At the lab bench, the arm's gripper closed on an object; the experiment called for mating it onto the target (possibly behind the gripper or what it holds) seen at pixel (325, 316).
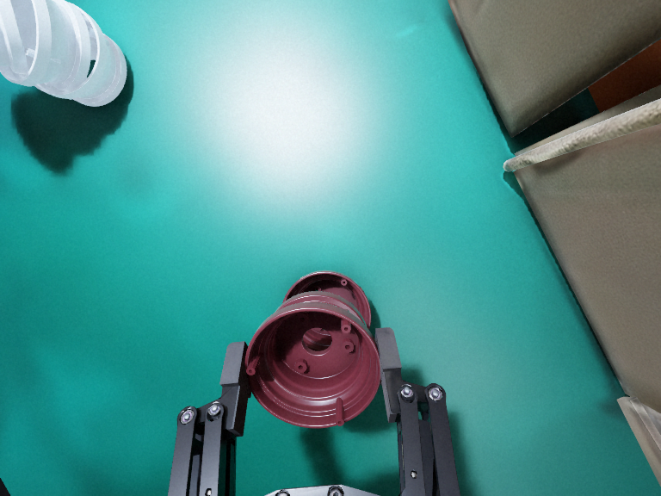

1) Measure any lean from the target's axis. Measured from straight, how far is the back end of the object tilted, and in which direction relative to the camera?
8°, away from the camera
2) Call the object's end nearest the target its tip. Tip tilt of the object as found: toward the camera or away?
As found, the tip is tilted 8° toward the camera.
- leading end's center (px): [317, 337]
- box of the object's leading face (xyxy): [268, 290, 368, 381]
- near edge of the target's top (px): [338, 273]
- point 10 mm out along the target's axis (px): [323, 321]
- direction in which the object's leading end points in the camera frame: [0.04, -0.23, 0.97]
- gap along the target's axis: 0.037 m
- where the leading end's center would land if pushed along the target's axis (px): [324, 316]
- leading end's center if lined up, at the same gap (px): [318, 338]
